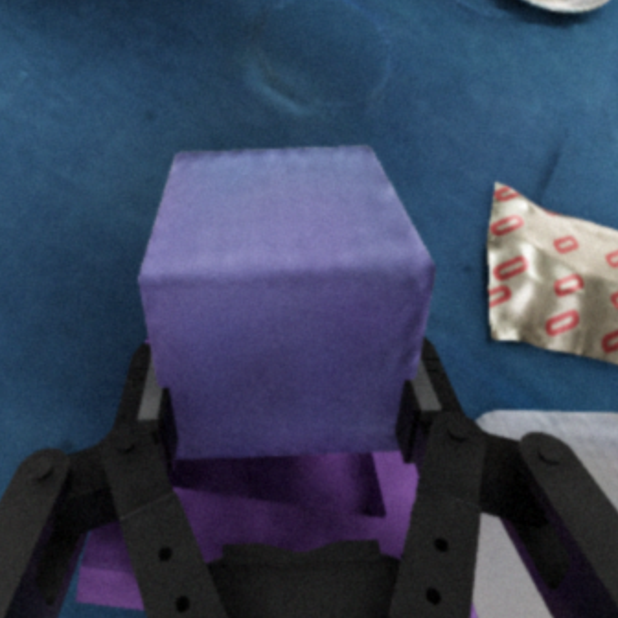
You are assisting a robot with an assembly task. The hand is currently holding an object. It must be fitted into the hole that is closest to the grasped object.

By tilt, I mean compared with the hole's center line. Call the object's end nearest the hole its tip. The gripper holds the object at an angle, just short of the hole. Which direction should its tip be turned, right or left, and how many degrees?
Left, 13 degrees
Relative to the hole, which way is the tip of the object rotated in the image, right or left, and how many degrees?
Right, 13 degrees
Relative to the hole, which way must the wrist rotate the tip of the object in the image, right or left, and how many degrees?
Left, 13 degrees
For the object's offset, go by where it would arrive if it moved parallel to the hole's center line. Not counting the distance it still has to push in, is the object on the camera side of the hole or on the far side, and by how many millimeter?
On the far side, 5.1 mm.
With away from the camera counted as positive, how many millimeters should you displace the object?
-5.1 mm
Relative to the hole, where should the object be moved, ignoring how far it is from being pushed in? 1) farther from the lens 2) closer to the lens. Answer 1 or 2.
2
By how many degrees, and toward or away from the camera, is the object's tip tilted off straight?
8 degrees, away from the camera.
